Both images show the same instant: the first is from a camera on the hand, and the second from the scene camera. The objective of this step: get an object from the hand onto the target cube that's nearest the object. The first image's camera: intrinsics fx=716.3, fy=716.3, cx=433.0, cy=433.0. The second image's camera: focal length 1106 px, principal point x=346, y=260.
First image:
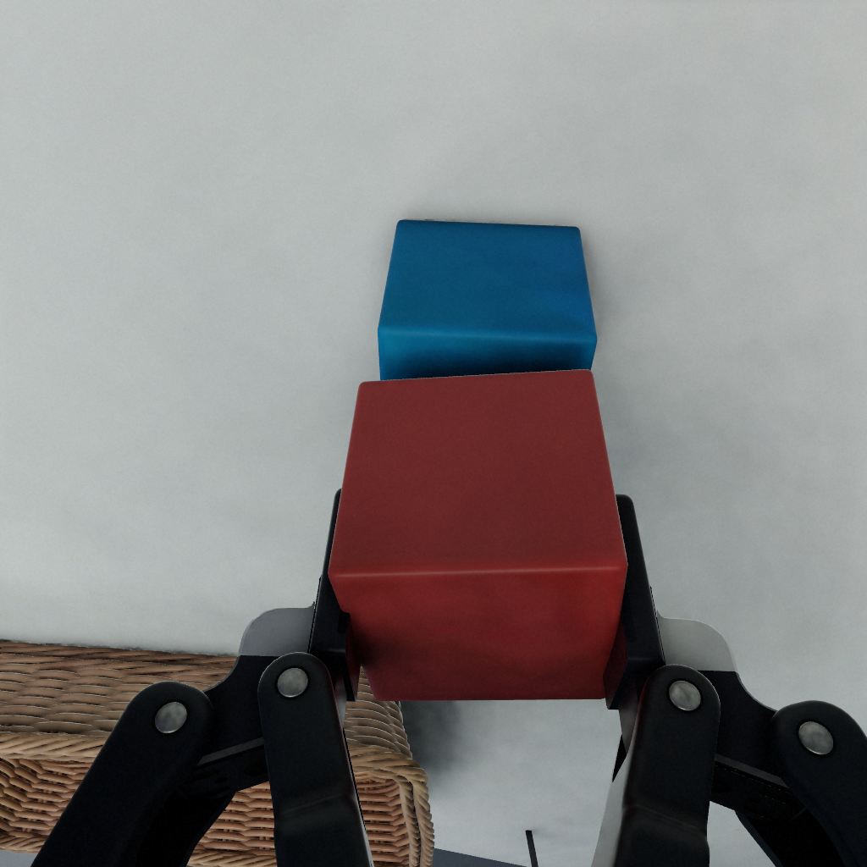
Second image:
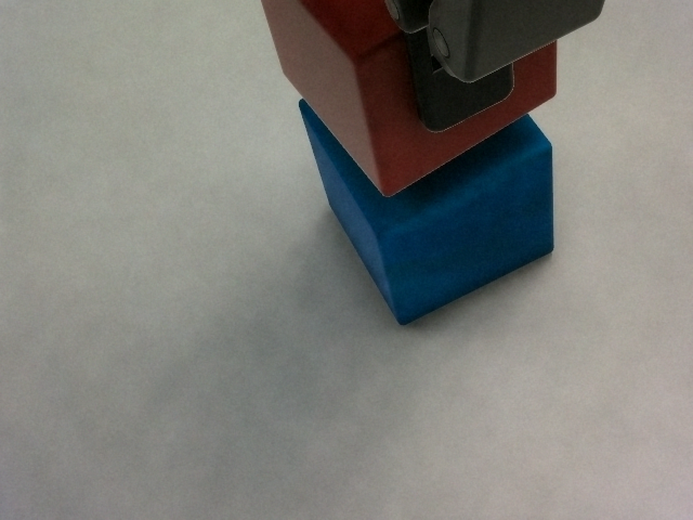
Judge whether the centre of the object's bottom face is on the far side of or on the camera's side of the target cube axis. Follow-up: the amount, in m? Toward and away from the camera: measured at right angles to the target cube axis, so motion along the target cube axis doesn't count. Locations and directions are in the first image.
0.001 m to the camera's side

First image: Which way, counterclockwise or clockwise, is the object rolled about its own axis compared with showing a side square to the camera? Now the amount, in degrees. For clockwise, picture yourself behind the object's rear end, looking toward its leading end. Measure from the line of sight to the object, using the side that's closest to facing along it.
3° counterclockwise

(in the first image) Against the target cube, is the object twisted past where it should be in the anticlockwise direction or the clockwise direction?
anticlockwise

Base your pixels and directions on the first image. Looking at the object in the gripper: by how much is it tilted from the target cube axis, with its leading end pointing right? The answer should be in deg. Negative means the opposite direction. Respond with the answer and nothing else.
-1

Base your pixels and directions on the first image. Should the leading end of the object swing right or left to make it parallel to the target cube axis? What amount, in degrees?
1° right

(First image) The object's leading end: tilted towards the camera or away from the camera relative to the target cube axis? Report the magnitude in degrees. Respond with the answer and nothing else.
0°
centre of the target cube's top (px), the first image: x=480, y=413
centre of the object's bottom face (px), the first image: x=480, y=451
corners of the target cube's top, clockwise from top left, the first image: x=375, y=328, x=599, y=338, x=567, y=483, x=384, y=473
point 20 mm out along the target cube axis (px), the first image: x=479, y=474
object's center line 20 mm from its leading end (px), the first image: x=481, y=520
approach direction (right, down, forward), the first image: [0.06, -0.72, 0.69]
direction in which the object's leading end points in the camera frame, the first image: [0.04, -0.72, 0.70]
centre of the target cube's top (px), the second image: x=420, y=120
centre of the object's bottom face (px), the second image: x=416, y=85
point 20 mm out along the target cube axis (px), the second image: x=410, y=68
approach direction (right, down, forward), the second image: [0.17, 0.53, 0.83]
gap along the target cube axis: 0.014 m
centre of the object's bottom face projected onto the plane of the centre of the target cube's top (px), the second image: x=422, y=119
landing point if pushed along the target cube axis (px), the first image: x=481, y=411
